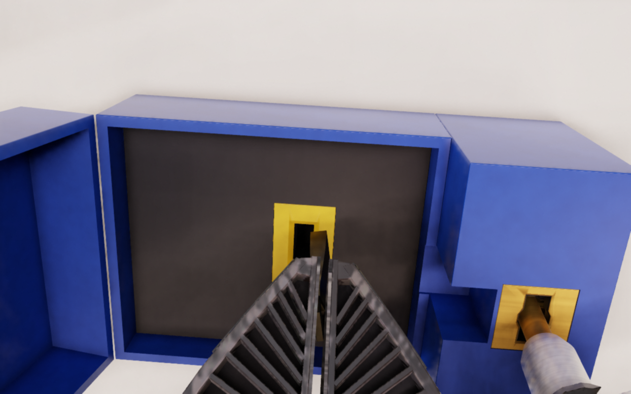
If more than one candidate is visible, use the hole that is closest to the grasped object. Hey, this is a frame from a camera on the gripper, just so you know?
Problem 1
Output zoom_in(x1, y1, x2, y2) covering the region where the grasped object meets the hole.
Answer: zoom_in(240, 190, 440, 390)
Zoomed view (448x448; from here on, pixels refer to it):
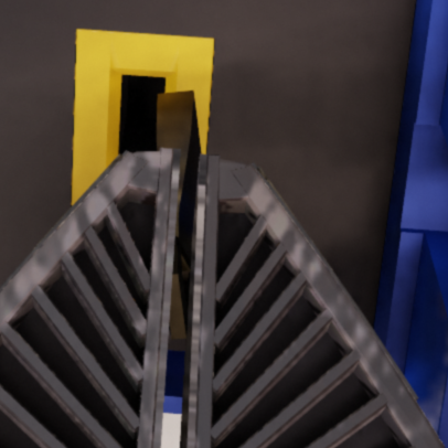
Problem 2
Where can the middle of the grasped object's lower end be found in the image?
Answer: (181,134)
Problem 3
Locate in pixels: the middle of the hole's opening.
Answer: (140,124)
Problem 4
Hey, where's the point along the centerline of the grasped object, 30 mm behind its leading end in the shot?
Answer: (176,265)
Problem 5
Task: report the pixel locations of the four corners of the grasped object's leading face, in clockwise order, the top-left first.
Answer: (157,93), (193,90), (204,174), (168,178)
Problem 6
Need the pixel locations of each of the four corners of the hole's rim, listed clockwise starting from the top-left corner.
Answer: (114,71), (173,76), (166,176), (109,172)
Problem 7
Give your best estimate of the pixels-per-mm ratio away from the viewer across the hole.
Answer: 6.9
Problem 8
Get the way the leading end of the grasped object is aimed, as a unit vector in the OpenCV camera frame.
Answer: [0.02, -0.34, 0.94]
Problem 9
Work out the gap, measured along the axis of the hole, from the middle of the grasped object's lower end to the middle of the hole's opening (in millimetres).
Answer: 13 mm
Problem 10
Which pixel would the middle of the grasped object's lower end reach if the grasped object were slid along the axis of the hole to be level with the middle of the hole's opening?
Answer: (184,92)
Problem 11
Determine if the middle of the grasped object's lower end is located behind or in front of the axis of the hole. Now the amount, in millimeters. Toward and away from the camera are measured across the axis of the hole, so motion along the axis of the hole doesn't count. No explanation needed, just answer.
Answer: in front, 5 mm
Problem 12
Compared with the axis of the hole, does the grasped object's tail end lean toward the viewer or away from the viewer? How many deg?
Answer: 0 degrees
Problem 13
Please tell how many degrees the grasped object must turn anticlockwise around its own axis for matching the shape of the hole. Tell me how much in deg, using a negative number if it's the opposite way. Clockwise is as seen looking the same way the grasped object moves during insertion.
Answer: -10
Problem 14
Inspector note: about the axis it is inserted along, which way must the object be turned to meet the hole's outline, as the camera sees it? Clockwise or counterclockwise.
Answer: clockwise
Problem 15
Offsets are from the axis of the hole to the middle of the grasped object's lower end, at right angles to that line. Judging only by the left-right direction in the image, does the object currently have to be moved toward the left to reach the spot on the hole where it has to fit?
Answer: Yes
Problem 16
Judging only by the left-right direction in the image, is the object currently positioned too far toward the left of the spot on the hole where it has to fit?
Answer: No
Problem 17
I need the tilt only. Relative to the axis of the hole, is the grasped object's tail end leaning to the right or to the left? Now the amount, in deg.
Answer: right, 1 degree
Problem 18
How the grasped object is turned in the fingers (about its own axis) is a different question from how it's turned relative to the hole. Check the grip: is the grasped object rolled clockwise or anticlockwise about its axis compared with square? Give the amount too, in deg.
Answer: anticlockwise, 10 degrees
